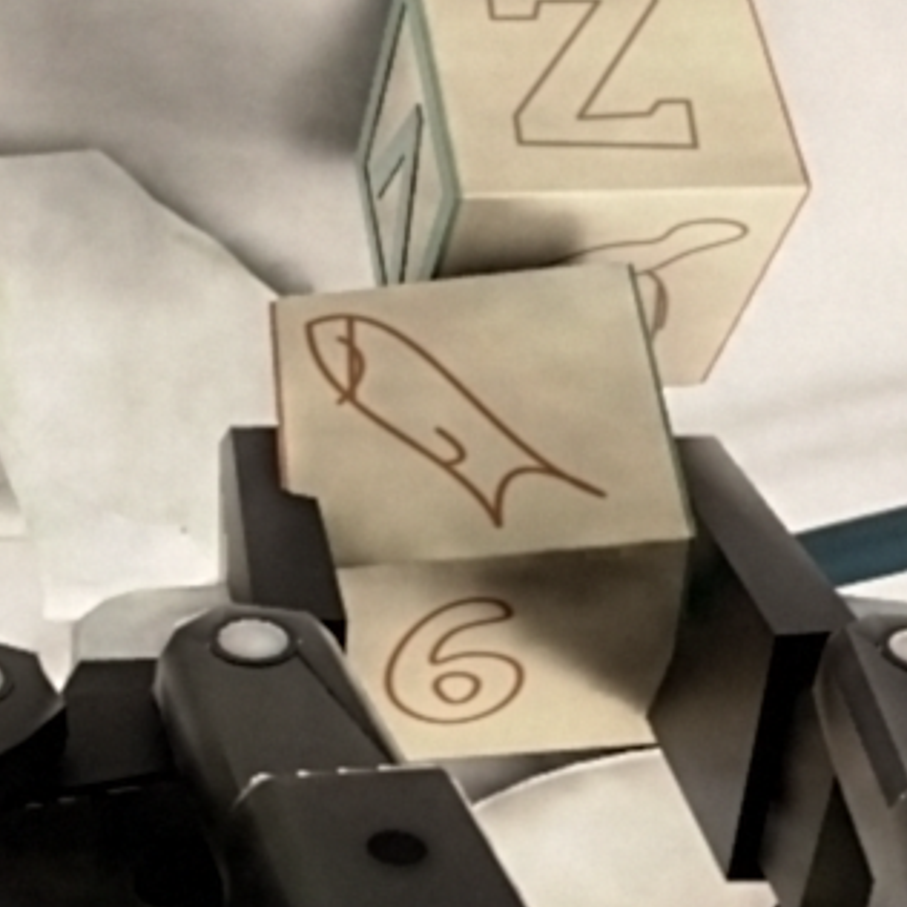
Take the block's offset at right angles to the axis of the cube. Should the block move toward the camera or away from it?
toward
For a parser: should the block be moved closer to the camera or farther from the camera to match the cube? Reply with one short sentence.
It should be moved closer to the camera.
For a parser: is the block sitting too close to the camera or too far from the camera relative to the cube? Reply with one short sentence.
It is too far from the camera.
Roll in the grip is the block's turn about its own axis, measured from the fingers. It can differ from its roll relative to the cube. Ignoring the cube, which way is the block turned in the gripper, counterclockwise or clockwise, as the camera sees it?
It's turned counterclockwise in the gripper.
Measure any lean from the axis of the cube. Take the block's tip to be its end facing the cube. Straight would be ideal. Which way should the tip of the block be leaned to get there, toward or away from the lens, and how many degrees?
Toward the lens, 9°
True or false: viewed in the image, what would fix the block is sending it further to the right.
True
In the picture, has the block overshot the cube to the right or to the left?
It has overshot to the left.
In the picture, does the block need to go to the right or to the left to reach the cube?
It needs to go to the right.
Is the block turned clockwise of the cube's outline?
No.
